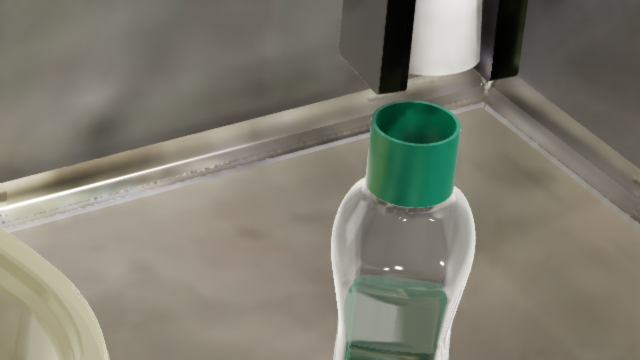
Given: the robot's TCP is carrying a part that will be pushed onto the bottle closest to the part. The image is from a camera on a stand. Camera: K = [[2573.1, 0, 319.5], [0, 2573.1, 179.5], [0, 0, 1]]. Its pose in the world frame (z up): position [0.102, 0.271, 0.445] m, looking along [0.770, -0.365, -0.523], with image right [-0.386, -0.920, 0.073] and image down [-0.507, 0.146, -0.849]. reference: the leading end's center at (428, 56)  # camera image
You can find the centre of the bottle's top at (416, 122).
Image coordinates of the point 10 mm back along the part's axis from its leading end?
(429, 13)
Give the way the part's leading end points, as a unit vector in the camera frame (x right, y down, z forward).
[-0.02, 0.91, 0.42]
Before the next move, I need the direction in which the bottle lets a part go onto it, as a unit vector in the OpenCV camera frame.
[-0.07, 0.85, 0.52]
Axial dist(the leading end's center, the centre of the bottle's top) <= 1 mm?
No
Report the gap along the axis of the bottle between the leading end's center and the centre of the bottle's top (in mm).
19.0
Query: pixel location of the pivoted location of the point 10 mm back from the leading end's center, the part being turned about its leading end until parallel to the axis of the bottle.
(432, 15)
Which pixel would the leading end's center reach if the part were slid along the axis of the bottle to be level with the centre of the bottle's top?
(420, 130)
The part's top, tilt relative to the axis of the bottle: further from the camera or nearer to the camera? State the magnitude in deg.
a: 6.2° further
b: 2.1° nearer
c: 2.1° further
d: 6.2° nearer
a
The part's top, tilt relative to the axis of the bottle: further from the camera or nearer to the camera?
Further
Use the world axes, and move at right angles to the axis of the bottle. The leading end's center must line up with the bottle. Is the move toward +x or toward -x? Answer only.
+x
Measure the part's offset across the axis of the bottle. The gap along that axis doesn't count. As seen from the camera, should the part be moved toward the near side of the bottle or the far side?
far
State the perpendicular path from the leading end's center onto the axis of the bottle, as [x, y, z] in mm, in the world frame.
[3.3, -0.5, 0.0]
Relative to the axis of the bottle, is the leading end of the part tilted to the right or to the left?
Right
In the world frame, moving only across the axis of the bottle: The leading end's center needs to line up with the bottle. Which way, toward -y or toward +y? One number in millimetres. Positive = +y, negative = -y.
-0.5
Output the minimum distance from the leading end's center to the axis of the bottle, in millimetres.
3.3
